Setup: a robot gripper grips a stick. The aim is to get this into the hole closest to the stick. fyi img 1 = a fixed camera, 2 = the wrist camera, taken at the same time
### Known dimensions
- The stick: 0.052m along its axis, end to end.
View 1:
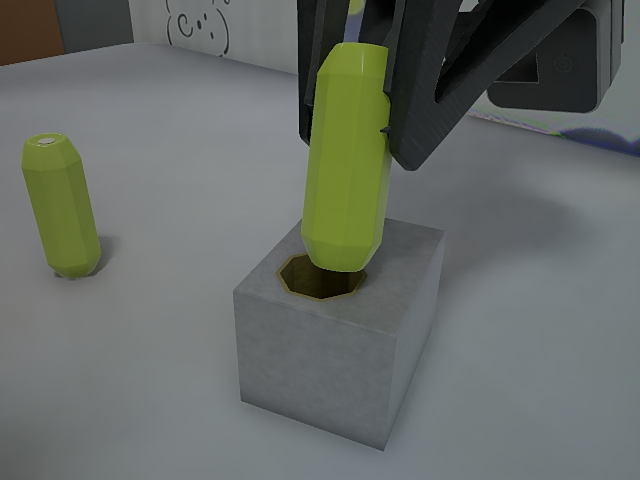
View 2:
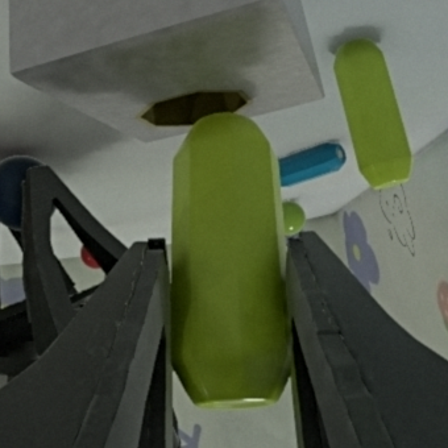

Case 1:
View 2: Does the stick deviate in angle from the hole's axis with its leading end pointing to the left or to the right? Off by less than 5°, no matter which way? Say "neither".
right
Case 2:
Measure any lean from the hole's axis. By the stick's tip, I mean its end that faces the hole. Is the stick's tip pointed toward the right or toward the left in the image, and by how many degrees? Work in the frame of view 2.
Toward the right, 8°
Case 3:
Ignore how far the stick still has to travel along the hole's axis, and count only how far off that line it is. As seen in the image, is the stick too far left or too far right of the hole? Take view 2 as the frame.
Too far right
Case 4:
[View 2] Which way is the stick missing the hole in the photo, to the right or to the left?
It's missing it to the right.
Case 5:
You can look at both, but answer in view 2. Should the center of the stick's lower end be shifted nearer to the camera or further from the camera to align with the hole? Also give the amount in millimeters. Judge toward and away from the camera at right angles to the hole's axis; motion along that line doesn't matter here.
0.3 mm nearer
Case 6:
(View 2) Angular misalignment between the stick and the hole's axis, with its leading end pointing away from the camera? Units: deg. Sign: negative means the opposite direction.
19
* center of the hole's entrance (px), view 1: [321, 274]
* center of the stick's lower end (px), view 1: [337, 265]
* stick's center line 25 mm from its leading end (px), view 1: [349, 164]
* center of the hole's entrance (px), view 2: [194, 110]
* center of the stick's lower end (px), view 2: [225, 130]
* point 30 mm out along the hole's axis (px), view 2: [221, 261]
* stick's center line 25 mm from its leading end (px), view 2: [229, 249]
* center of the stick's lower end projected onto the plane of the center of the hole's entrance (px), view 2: [220, 106]
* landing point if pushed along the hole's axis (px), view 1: [337, 281]
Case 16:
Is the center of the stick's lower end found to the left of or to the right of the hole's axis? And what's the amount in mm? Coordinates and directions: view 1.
4.1 mm right
